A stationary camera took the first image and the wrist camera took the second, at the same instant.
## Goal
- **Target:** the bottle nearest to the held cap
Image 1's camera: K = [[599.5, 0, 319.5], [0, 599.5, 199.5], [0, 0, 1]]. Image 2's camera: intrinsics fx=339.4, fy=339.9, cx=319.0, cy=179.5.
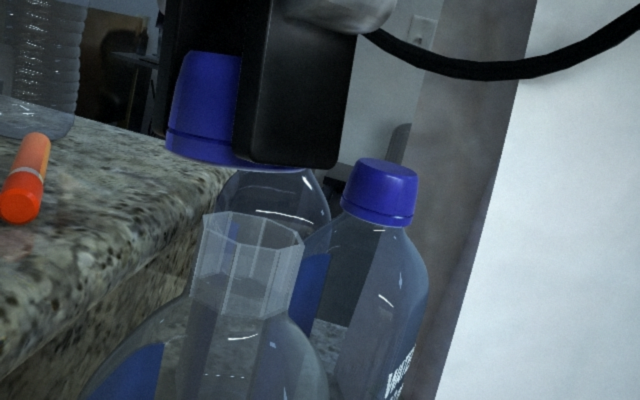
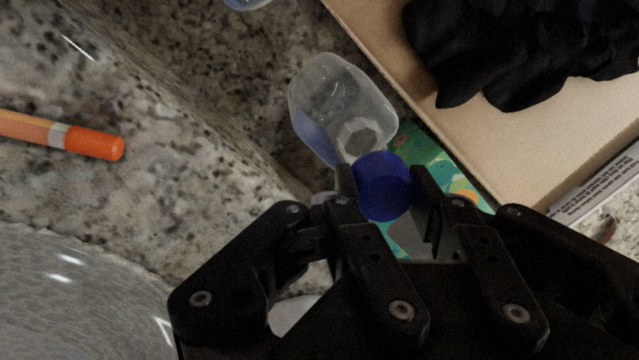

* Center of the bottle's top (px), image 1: [253, 230]
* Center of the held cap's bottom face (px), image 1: [238, 159]
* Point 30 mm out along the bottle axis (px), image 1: [283, 108]
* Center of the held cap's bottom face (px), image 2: [377, 178]
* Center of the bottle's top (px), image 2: [364, 147]
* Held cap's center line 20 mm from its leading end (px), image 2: [384, 197]
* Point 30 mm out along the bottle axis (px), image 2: [380, 168]
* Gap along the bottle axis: 17.7 mm
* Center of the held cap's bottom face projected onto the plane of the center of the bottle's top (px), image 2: [368, 165]
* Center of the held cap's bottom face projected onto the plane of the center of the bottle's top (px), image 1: [221, 234]
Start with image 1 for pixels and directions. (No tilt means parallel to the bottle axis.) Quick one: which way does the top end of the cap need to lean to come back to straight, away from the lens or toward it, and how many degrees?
Toward the lens, 3.3°
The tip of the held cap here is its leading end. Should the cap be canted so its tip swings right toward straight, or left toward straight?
Left
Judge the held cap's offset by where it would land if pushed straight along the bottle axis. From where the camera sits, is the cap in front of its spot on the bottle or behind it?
in front
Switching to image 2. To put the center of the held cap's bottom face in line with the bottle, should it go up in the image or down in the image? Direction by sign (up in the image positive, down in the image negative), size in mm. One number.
10.4
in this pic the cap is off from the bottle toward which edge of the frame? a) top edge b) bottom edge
b
